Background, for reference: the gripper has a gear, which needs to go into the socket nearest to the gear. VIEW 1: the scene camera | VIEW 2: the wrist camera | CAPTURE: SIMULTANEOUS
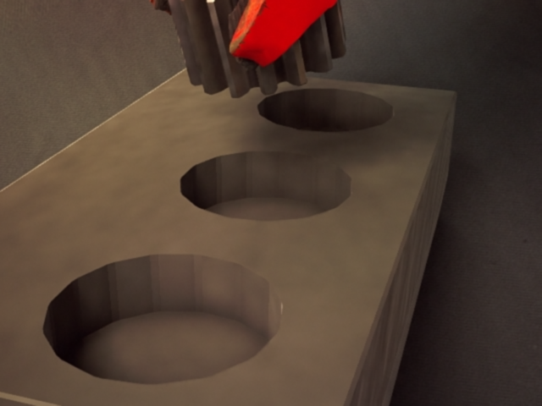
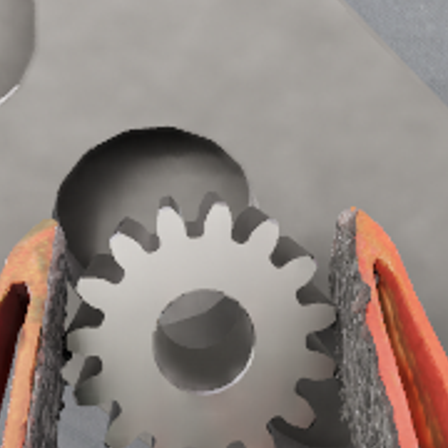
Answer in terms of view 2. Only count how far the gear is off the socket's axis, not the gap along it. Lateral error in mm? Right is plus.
6 mm
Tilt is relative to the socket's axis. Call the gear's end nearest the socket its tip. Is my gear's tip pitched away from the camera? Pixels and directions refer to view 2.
Yes.
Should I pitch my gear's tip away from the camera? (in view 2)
No.
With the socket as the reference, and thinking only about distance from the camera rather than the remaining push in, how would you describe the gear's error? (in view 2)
Further from the camera than the target
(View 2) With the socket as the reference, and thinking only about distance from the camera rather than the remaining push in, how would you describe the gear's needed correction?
Closer to the camera
